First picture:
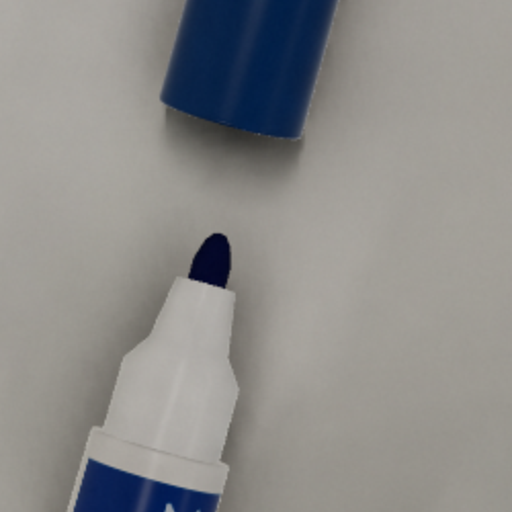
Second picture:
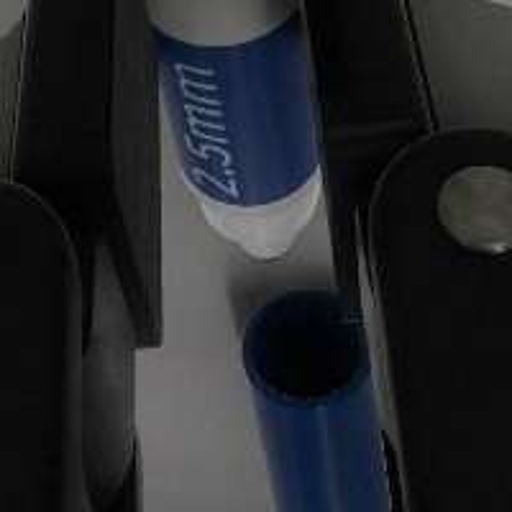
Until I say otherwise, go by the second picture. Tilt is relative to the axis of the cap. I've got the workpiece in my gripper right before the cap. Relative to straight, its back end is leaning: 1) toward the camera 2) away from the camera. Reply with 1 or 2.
1
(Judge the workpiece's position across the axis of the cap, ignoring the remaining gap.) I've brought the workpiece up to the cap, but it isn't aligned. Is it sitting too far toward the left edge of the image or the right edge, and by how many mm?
The left edge, 2.4 mm
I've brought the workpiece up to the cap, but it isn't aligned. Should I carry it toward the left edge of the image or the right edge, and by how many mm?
The right edge, 2.4 mm
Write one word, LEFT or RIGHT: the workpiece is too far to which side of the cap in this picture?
LEFT
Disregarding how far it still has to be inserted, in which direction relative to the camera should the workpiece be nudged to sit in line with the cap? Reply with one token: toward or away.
toward
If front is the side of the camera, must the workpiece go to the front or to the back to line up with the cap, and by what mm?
To the front, 3.7 mm.
